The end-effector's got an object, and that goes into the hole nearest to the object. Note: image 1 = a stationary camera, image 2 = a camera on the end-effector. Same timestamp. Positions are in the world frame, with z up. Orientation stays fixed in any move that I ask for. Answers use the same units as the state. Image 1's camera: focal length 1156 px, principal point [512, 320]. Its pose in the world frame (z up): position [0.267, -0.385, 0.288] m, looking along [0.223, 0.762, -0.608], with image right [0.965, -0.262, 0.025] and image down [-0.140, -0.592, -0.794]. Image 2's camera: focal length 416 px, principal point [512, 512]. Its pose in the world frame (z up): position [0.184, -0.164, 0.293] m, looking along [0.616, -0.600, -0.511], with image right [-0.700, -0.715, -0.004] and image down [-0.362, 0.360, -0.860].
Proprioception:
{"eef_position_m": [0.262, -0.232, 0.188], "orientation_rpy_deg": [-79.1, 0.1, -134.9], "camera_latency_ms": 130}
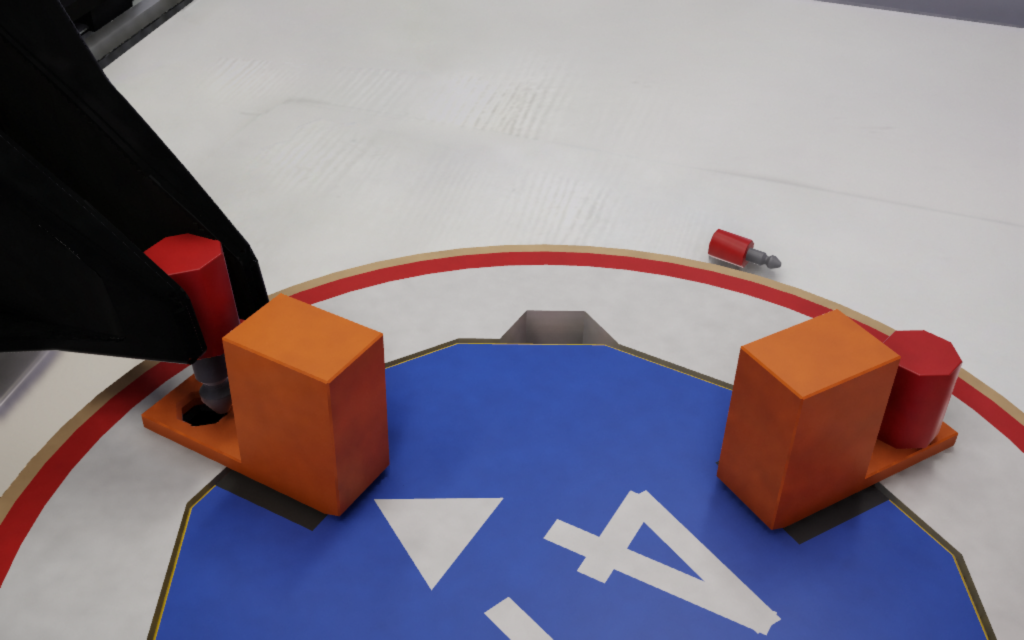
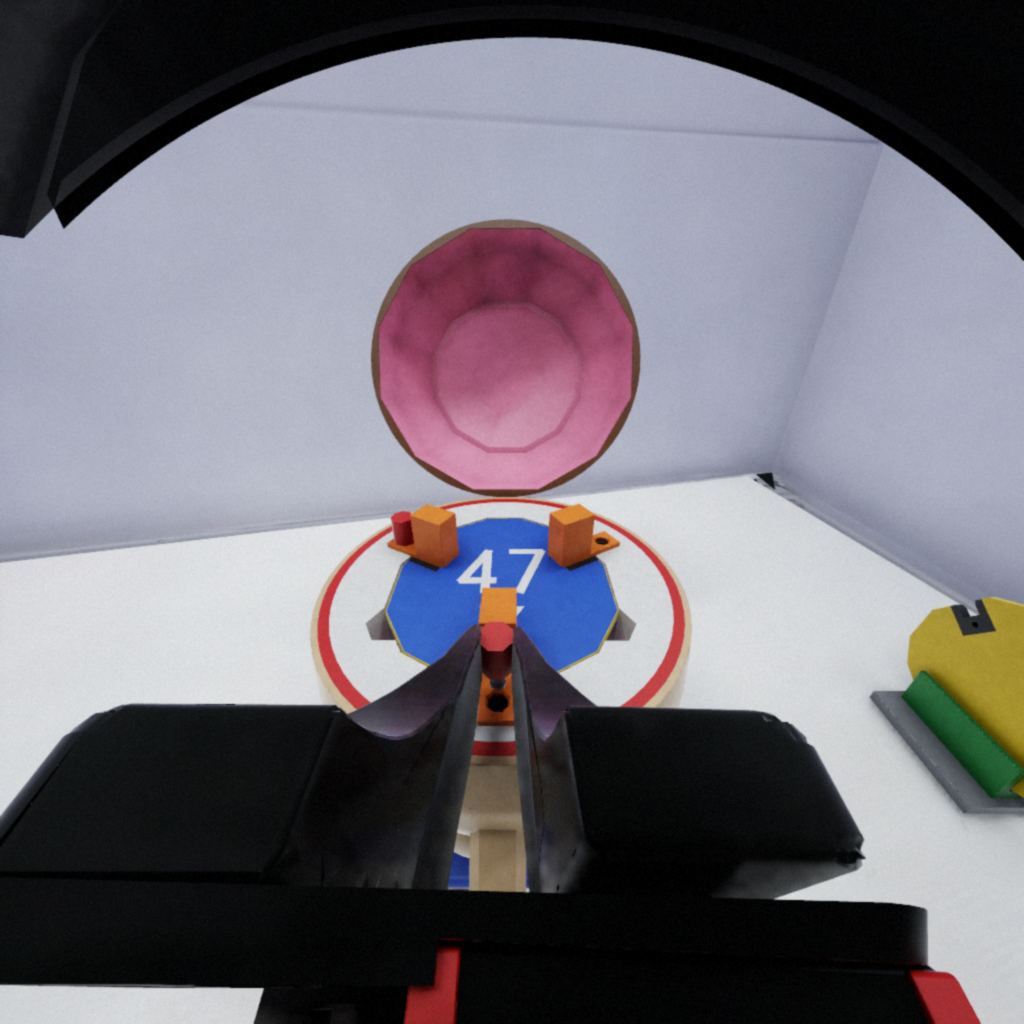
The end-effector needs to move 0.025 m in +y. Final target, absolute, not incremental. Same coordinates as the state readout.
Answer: [0.262, -0.207, 0.188]

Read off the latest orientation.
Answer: [-79.1, 0.1, -134.9]
